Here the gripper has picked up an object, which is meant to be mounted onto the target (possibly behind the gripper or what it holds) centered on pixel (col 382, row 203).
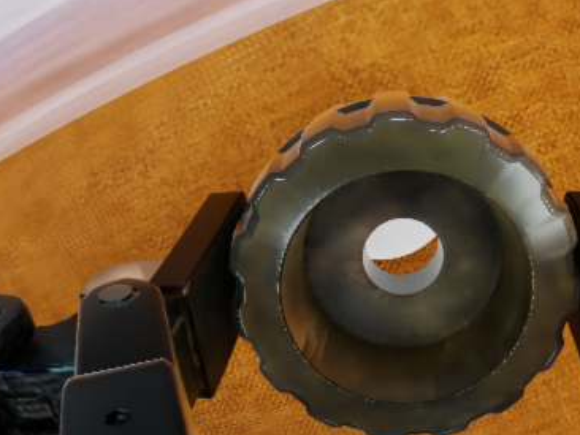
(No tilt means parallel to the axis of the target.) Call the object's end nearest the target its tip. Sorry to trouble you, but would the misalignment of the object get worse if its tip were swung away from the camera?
Yes
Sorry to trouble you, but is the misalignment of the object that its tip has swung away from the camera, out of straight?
Yes
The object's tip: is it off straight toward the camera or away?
Away, by 3°.
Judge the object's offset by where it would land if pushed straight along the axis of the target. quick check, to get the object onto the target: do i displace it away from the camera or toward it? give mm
toward the camera, 7.5 mm
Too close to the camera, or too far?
Too far.
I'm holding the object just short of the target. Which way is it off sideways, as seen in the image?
Right.
